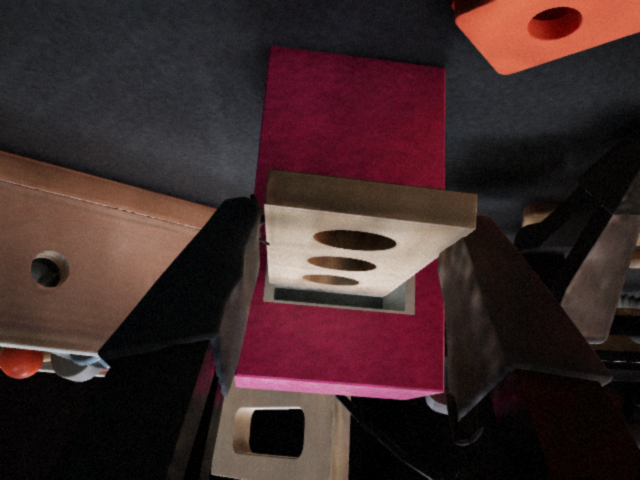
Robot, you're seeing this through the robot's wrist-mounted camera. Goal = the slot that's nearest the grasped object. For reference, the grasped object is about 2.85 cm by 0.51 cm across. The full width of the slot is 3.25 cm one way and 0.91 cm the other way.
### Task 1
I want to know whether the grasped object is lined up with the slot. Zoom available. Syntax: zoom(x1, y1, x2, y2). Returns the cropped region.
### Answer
zoom(210, 110, 460, 360)
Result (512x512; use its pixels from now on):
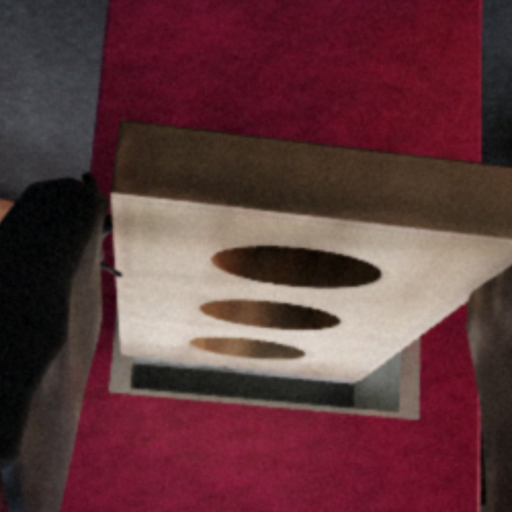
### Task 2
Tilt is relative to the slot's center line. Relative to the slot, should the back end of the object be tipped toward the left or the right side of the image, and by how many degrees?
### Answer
Toward the right side, 3 degrees
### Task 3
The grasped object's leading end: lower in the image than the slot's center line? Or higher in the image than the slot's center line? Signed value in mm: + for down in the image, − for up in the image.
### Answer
-1.5
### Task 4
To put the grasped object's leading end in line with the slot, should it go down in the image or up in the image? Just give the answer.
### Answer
down
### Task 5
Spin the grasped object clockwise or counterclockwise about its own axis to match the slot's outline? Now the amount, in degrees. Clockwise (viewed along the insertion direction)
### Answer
counterclockwise, 2 degrees
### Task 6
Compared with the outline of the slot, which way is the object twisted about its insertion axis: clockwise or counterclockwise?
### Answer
It's twisted clockwise.
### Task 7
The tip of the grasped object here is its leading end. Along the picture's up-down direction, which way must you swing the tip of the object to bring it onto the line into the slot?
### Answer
Downward
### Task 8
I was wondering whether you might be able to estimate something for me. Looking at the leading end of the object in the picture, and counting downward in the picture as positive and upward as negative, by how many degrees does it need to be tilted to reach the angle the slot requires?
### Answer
+5°
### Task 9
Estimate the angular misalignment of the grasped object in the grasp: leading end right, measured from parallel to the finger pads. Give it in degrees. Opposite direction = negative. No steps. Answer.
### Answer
0
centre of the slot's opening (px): (268, 363)
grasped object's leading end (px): (242, 347)
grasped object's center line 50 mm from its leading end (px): (295, 249)
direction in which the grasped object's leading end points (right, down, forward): [-0.07, 0.22, 0.97]
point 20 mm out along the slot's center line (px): (297, 321)
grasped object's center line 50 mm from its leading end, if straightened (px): (325, 201)
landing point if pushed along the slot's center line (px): (240, 350)
